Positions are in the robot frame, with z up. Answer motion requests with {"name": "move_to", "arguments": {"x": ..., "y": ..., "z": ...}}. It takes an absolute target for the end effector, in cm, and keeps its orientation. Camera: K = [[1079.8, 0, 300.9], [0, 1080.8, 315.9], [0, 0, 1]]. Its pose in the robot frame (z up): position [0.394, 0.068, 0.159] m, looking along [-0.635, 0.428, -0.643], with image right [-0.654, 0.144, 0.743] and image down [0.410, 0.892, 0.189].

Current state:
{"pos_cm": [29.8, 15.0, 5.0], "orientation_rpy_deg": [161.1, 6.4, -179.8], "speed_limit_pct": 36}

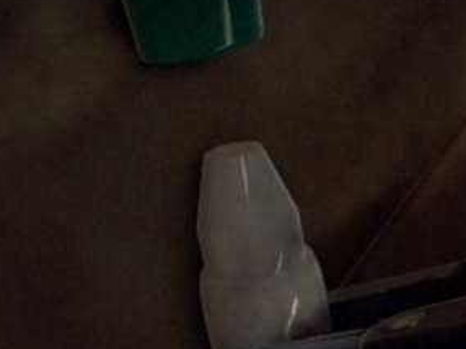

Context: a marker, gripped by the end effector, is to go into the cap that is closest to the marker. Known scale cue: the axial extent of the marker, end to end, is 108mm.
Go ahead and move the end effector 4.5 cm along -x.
{"name": "move_to", "arguments": {"x": 25.3, "y": 15.0, "z": 5.0}}
